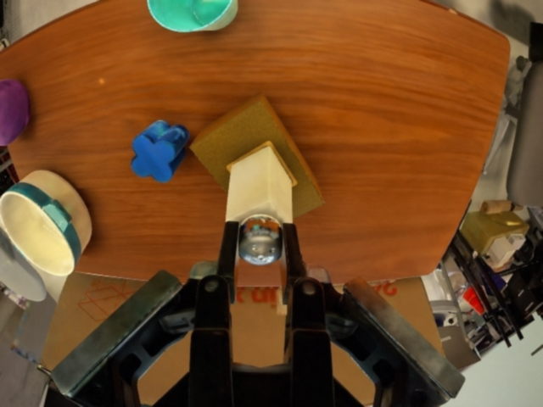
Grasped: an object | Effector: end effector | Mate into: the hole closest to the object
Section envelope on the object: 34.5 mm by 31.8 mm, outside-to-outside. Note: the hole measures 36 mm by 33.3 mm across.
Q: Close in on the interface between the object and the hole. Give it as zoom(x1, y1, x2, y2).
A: zoom(160, 90, 380, 310)
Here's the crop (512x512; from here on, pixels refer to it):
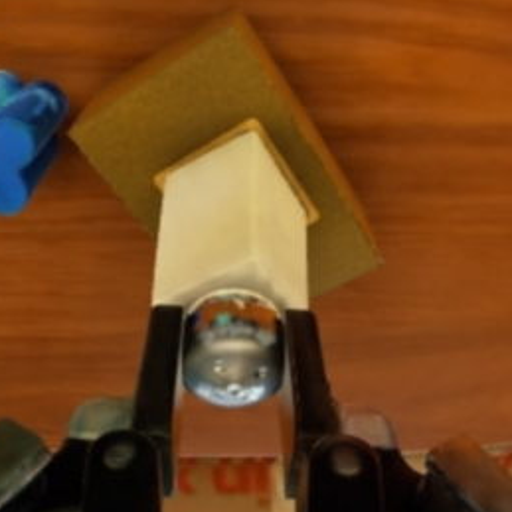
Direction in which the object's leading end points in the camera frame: [-0.02, -0.61, 0.79]
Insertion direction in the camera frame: [-0.02, -0.56, 0.83]

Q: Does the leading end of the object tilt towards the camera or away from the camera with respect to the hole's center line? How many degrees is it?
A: 4 degrees towards

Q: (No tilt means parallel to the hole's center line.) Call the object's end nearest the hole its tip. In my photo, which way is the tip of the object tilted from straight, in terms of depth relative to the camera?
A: Toward the camera
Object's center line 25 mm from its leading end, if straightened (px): [236, 235]

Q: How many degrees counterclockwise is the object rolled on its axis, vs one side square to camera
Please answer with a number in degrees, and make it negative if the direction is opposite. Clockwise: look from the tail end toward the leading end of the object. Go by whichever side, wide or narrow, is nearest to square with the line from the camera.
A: 32
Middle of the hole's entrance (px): [237, 198]
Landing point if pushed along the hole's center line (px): [236, 190]
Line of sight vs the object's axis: 31 degrees
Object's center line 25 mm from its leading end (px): [235, 240]
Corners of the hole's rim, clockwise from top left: [162, 180], [252, 127], [311, 215], [224, 261]

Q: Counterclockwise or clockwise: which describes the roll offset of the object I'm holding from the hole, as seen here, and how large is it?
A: Clockwise, 2°.

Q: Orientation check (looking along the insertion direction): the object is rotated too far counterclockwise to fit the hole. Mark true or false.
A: False

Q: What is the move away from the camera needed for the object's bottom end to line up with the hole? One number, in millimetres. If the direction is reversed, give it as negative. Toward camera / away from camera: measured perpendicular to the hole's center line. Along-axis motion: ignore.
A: 2.8

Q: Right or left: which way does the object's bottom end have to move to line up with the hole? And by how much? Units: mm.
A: 0.3 mm right
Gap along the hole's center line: 2.2 mm

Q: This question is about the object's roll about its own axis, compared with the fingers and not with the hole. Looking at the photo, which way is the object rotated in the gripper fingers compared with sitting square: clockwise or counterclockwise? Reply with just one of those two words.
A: counterclockwise
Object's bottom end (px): [236, 193]
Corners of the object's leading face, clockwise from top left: [163, 174], [253, 126], [307, 212], [222, 252]
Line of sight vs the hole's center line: 28 degrees
